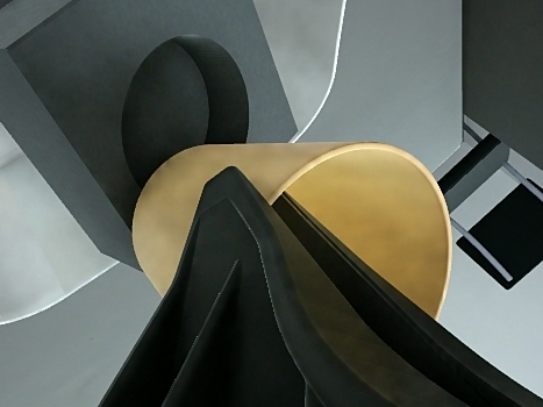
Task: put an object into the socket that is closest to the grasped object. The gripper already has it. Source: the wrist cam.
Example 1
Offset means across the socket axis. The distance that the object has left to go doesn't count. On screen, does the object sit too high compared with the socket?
No
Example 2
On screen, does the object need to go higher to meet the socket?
Yes
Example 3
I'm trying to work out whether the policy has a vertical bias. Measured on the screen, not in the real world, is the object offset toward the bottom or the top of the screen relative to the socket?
Bottom
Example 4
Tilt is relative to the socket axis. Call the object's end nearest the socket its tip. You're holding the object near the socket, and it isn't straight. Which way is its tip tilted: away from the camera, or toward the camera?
away
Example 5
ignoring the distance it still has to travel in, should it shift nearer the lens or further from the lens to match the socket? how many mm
nearer the lens, 4 mm
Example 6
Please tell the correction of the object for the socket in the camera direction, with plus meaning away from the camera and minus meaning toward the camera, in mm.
-4 mm
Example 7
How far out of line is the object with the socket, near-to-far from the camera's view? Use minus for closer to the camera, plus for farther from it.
+4 mm
